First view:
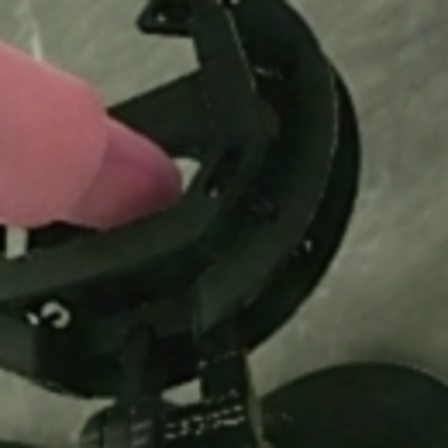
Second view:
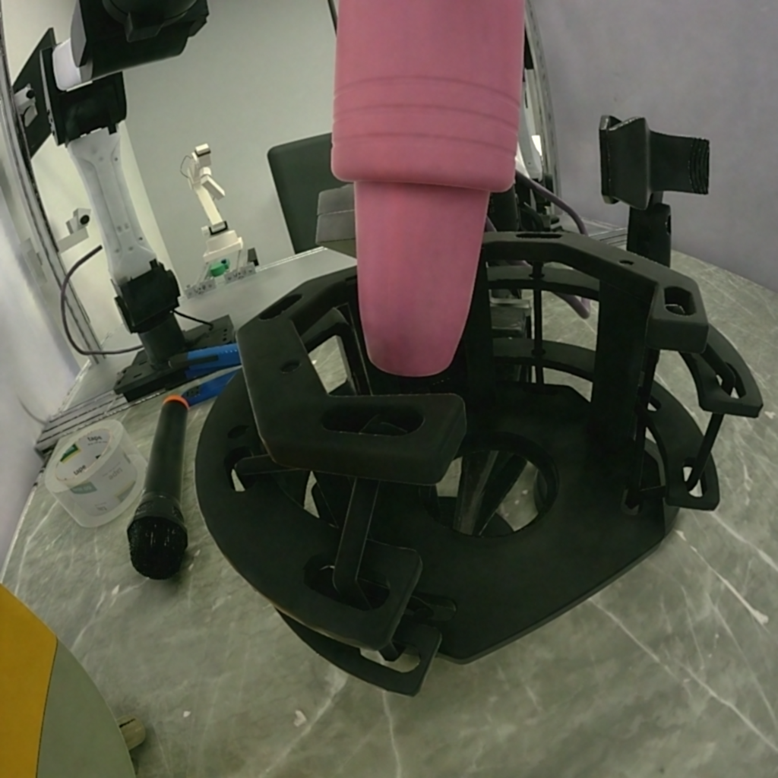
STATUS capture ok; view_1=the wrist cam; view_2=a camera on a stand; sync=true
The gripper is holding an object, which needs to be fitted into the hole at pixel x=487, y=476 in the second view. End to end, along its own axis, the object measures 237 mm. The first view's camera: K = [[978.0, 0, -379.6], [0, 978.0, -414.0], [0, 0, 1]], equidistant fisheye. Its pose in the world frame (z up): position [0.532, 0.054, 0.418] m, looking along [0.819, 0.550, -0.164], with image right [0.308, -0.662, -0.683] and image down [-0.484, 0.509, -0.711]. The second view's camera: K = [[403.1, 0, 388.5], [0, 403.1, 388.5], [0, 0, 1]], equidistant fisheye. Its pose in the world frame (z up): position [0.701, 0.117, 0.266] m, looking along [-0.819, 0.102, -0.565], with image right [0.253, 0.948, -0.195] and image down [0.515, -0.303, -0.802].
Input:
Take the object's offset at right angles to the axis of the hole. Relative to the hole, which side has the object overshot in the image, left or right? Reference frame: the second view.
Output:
Left
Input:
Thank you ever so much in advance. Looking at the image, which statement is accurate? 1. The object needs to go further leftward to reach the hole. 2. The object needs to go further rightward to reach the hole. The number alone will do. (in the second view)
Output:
2
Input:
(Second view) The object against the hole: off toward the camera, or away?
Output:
away
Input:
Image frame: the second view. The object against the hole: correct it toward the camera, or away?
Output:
toward the camera
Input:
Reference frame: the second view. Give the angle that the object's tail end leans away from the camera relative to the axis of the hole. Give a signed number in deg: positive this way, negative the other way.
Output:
7.7
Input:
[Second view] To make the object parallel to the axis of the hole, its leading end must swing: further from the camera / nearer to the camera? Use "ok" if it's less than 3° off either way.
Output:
Further
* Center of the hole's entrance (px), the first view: [158, 204]
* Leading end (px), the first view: [155, 195]
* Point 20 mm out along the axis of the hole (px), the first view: [127, 174]
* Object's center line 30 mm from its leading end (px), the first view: [65, 161]
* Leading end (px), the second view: [409, 361]
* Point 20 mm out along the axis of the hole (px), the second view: [484, 408]
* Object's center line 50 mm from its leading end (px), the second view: [426, 101]
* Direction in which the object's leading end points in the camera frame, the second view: [-0.05, 0.88, 0.47]
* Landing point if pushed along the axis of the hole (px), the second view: [428, 458]
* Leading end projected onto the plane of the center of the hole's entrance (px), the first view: [198, 235]
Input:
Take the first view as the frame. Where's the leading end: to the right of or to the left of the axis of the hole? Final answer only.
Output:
Right
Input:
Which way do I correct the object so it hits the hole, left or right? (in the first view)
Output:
left
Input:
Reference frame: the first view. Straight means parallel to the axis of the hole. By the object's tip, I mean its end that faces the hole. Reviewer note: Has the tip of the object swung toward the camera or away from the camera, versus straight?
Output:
The tip has swung 6.9° toward the camera.
